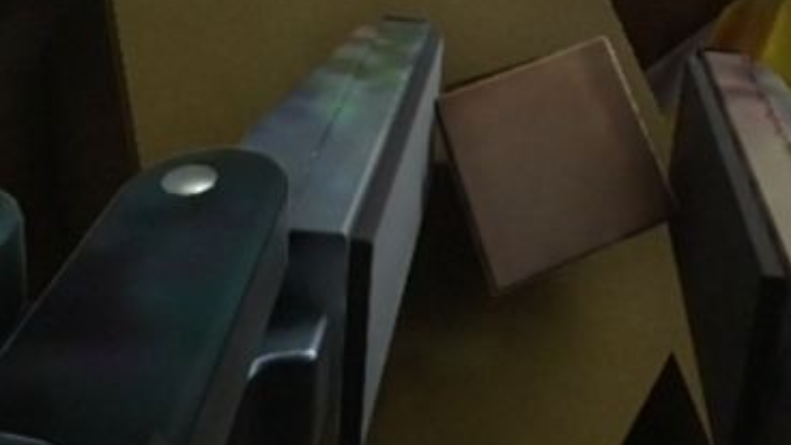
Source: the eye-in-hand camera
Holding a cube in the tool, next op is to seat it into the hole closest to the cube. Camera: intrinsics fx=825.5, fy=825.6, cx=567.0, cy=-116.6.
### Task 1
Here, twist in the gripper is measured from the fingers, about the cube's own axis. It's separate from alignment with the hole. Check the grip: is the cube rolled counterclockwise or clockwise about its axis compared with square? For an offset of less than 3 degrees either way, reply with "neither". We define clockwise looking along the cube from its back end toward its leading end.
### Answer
Counterclockwise
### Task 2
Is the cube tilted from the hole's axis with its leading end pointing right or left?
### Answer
Right
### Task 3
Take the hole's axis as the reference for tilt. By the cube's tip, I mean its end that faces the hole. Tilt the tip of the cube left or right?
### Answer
Left
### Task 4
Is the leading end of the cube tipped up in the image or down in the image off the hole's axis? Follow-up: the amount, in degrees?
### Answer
8 degrees up
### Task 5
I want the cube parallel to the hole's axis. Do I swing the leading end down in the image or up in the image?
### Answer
Down
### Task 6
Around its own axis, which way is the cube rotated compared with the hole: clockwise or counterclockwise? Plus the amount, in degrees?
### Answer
0 degrees
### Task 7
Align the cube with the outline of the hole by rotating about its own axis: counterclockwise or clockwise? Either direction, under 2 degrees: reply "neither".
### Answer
neither
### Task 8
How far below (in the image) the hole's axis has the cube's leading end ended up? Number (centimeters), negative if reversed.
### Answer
0.6
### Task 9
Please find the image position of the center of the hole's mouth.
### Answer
(545, 139)
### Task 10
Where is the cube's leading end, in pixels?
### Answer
(542, 181)
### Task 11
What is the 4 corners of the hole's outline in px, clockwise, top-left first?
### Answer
(441, 86), (584, 43), (648, 192), (498, 254)
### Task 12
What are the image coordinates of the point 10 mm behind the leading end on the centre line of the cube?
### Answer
(548, 169)
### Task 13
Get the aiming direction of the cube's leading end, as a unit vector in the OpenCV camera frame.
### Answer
[-0.09, 0.45, 0.89]
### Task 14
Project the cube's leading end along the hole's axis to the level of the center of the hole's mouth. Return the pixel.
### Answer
(533, 189)
